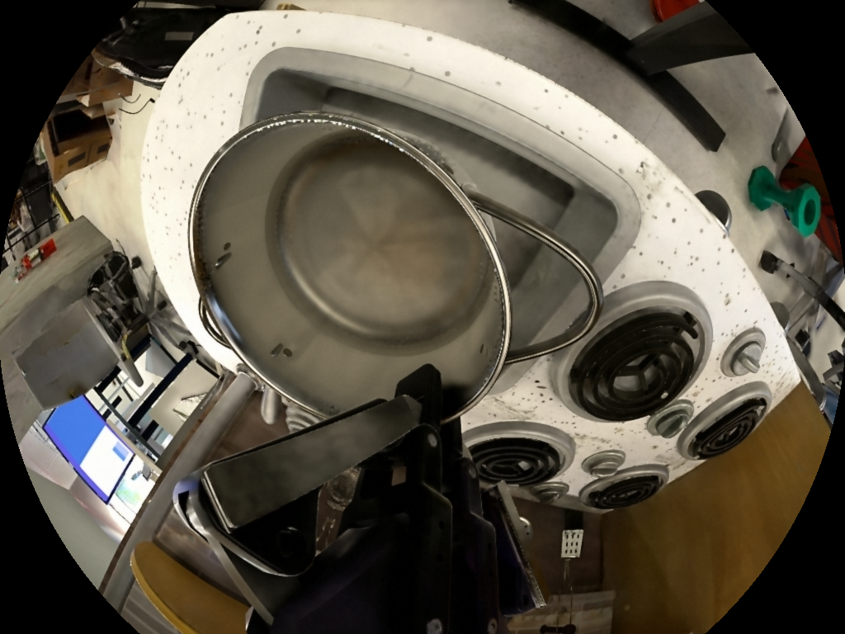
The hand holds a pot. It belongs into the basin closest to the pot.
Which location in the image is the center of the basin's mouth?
[386, 235]

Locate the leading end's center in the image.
[376, 246]

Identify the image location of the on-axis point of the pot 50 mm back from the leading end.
[326, 300]

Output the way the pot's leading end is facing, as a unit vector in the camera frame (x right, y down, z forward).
[0.24, -0.58, 0.78]

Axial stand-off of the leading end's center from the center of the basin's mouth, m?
0.0274 m

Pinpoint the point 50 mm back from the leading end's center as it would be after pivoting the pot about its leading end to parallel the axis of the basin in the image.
[328, 299]

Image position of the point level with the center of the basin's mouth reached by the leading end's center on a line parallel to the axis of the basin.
[393, 229]

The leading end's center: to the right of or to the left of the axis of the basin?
Right

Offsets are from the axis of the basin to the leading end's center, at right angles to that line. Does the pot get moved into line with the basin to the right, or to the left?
left

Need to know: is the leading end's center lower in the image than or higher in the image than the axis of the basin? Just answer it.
Higher

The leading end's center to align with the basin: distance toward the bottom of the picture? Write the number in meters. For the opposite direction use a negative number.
+0.0044

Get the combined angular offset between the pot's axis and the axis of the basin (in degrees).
1 deg
